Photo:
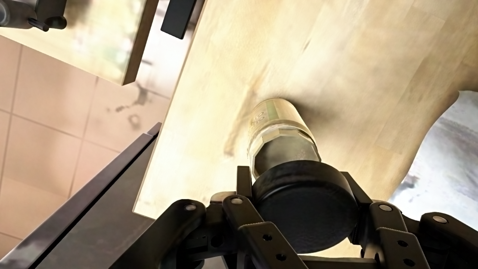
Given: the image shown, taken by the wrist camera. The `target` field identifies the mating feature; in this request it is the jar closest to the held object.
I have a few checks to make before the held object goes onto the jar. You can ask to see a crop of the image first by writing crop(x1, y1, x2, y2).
crop(210, 89, 390, 269)
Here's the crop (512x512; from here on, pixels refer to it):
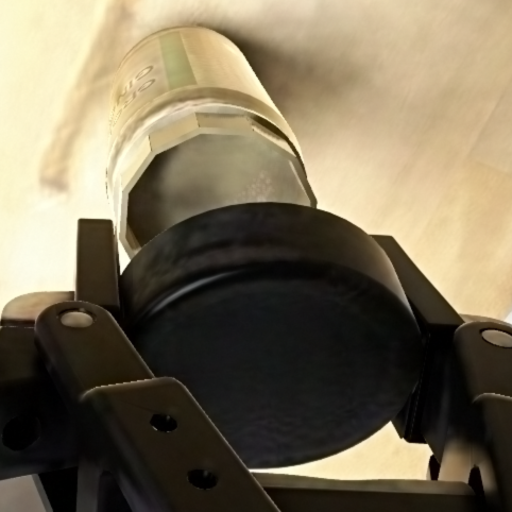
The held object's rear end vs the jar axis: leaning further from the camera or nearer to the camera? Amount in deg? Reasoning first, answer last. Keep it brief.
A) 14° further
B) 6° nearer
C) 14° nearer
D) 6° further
Leading end at x=252, y=309
10 mm back along its center line: x=261, y=354
If it were straight, that would be at x=262, y=341
The difference has a component of 13.0 px further from the camera
At about 5.4 px/mm, that's 13.0 / 5.4 = 2.4 mm
Its rear end leans asin(2.4 / 10) = 14° that way, so its leading end points nearer to the camera
So: A
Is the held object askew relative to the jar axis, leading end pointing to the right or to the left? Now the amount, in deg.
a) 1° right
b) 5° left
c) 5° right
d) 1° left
c
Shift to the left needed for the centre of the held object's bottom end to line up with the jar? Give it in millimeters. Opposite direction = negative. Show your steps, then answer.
Leading end at x=252, y=309, jar at x=216, y=220
Gap along the axis ≈ 38.0 mm
Pushed straight on, it lands at x=221, y=220
Its miss has a component of 5.0 px to the right
Scale that way ≈ 4.67 px/mm
Offset = 5.0 / 4.67 = 1.1 mm
So: +1.1
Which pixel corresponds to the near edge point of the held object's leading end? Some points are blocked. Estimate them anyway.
x=213, y=203
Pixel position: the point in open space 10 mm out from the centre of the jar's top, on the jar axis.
x=223, y=240
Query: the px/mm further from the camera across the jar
4.3
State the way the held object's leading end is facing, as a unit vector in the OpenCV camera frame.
[0.02, -0.54, 0.84]
